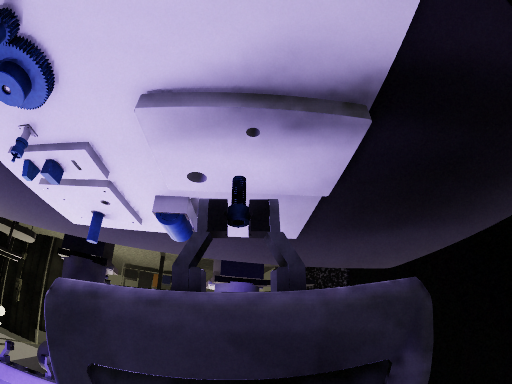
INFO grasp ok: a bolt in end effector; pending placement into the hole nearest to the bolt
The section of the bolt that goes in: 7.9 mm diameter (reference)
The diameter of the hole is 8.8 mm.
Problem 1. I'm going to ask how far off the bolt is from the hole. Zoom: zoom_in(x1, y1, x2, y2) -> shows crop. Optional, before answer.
zoom_in(170, 110, 300, 240)
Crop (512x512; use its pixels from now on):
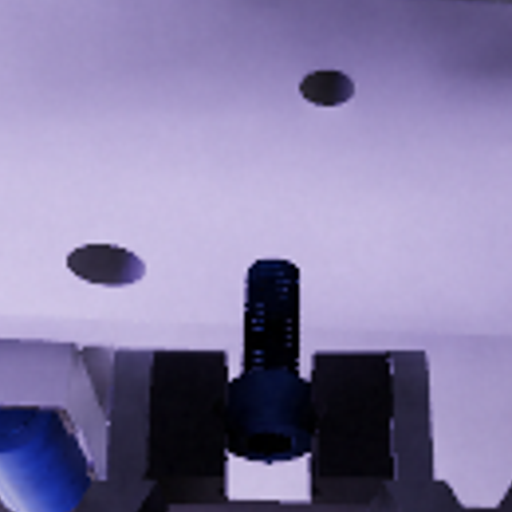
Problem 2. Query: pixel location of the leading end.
(273, 272)
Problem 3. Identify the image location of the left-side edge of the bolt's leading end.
(245, 271)
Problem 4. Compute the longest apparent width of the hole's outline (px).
54
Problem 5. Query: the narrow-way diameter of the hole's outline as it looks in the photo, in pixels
36
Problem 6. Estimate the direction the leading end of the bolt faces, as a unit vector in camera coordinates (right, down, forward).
[-0.01, -0.83, 0.55]
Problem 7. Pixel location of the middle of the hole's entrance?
(327, 88)
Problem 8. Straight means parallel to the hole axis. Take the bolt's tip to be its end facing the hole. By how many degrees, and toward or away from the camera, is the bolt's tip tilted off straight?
5.1 degrees, away from the camera.
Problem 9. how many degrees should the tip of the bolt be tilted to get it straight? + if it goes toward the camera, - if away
+5.1°
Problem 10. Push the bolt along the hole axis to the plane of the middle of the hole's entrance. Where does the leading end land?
(284, 95)
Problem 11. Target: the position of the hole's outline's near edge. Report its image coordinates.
(329, 70)
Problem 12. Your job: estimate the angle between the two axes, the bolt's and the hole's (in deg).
5.3
